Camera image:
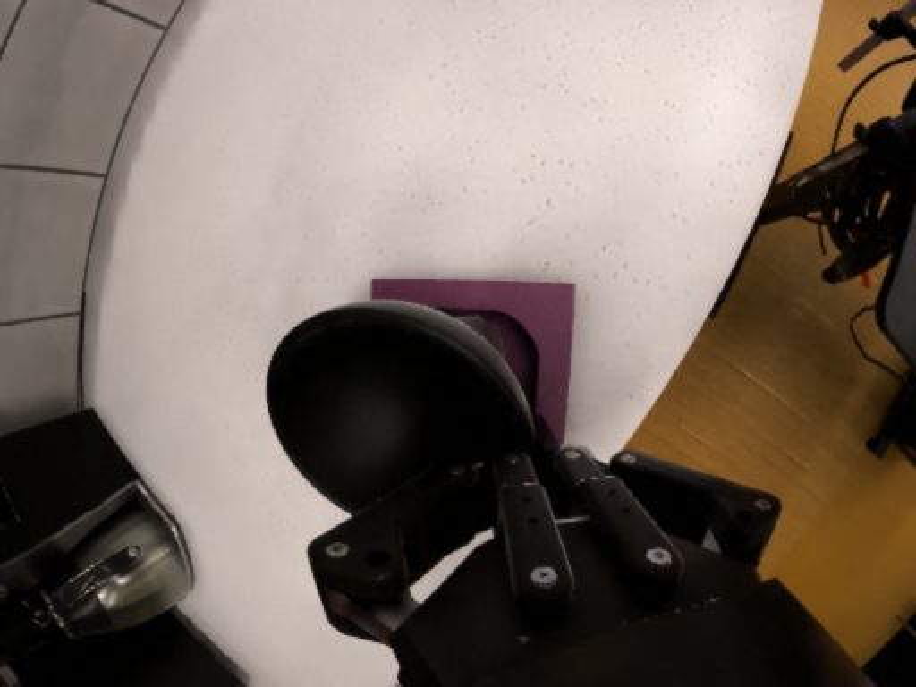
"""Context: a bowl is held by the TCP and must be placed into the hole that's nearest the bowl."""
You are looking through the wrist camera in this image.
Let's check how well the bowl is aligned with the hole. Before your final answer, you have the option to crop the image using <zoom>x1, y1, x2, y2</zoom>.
<zoom>270, 250, 610, 590</zoom>
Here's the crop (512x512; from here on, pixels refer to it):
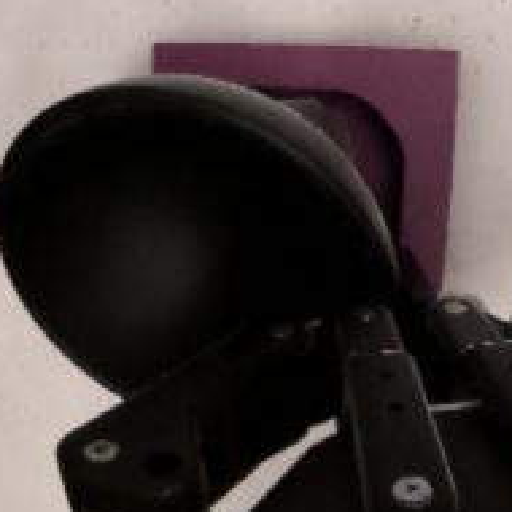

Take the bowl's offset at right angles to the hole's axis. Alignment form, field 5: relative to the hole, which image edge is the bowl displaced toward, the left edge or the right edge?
Left edge

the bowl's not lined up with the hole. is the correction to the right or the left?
to the right

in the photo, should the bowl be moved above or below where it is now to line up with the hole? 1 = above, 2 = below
2

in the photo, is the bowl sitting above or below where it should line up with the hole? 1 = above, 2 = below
1

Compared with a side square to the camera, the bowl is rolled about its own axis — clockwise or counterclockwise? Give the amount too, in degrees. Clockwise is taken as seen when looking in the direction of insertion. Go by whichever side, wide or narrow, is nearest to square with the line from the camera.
counterclockwise, 27°

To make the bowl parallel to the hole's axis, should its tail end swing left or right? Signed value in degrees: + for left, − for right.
1

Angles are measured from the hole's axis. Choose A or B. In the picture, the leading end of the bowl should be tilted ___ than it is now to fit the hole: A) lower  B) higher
A
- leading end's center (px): (242, 185)
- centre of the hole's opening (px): (288, 201)
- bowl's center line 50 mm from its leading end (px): (189, 271)
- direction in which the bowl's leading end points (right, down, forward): [0.25, -0.43, 0.87]

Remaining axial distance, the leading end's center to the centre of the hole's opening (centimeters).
Hard to tell at this size: about 0.70 to 3.00 cm. A closer look would help.
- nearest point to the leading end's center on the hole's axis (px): (279, 209)
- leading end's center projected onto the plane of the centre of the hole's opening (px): (253, 178)
